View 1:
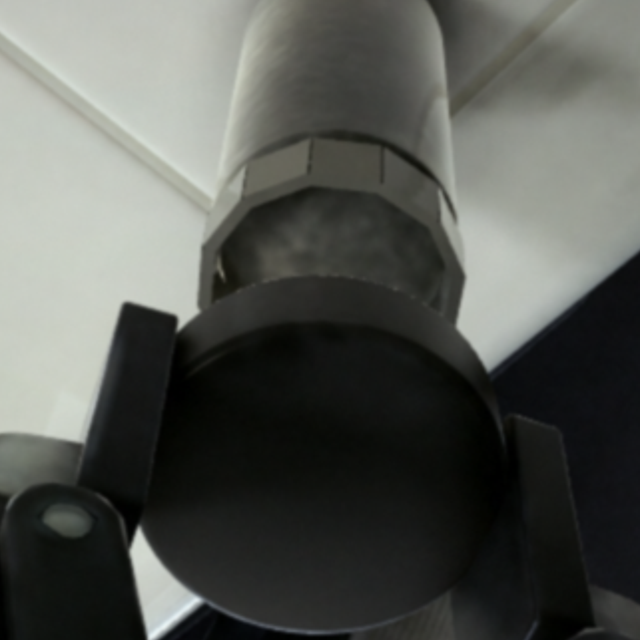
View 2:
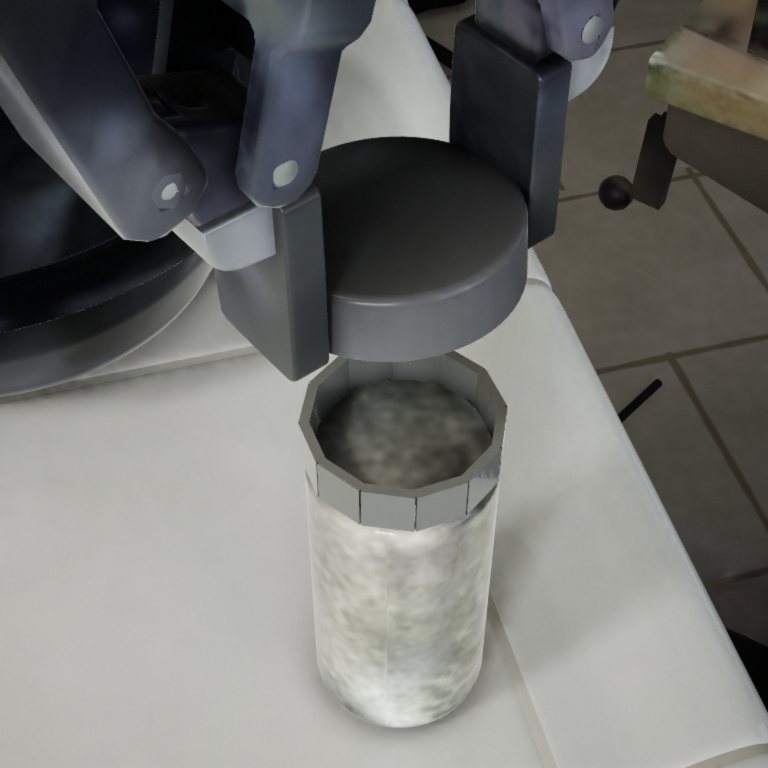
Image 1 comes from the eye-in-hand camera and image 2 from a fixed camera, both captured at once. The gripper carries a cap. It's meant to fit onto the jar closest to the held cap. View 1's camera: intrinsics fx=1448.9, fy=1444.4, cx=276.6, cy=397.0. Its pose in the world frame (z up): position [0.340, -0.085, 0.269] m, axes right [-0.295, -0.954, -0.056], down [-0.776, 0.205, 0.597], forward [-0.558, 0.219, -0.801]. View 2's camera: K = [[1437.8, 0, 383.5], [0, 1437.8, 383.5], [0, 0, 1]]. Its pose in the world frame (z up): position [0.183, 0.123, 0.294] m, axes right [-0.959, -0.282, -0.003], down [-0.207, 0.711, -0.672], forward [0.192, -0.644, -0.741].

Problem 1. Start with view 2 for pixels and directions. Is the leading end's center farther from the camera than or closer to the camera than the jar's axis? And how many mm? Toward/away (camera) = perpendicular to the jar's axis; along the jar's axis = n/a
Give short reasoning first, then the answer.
View 2: leading end at [394, 272], jar at [403, 413]
View 1: leading end at [318, 433], jar at [329, 293]
Let g be the gap along the axis, d the offset away from view 2's camera, and s the offset to the right in view 2
s ≈ -1.9 mm
In view 2 it looks 24.1 mm out along the axis: 0.66 g + 0.75 d = 24.1
In view 1 it looks 17.7 mm out along the axis: 0.54 g - 0.47 d + 0.7 s = 17.7
Solving: g = 35.8 mm, d = 0.6 mm
=> 0.6 mm farther
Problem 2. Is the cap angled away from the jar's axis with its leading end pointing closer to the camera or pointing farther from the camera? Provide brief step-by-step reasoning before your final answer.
If it were straight, the cap would be seen about 47° from end-on
It's seen about 51° from end-on
Its back end leans 51 - 47 = 4° farther from the camera, so its leading end points closer to the camera
=> closer
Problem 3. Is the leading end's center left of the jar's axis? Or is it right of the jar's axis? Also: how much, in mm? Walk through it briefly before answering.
Leading end at [394, 272], jar at [403, 413]
Gap along the axis ≈ 36.0 mm
Pushed straight on, it lands at [393, 411]
Its miss has a component of 10.1 px left
Scale that way ≈ 5.28 px/mm
Offset = 10.1 / 5.28 = 1.9 mm
=> 1.9 mm left
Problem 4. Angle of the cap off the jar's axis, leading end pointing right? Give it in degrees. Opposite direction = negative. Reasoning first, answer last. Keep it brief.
Leading end at [394, 272]
10 mm back along its center line: [390, 226]
If it were straight, that would be at [394, 228]
The difference has a component of 3.3 px left
At about 6.02 px/mm, that's 3.3 / 6.02 = 0.5 mm
Its back end leans asin(0.5 / 10) = 3° that way, so its leading end points right
=> 3
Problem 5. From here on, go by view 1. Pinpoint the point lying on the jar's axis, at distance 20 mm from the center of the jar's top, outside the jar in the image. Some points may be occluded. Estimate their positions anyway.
[325, 372]
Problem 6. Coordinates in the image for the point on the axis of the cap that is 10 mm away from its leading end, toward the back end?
[317, 478]
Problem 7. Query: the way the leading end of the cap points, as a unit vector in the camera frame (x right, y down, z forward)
[0.03, -0.53, 0.85]
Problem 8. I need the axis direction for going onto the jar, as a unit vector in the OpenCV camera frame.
[0.06, -0.60, 0.80]
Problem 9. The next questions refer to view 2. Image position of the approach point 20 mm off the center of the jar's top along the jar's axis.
[404, 340]
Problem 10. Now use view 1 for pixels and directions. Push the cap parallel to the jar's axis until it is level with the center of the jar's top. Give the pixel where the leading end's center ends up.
[326, 281]
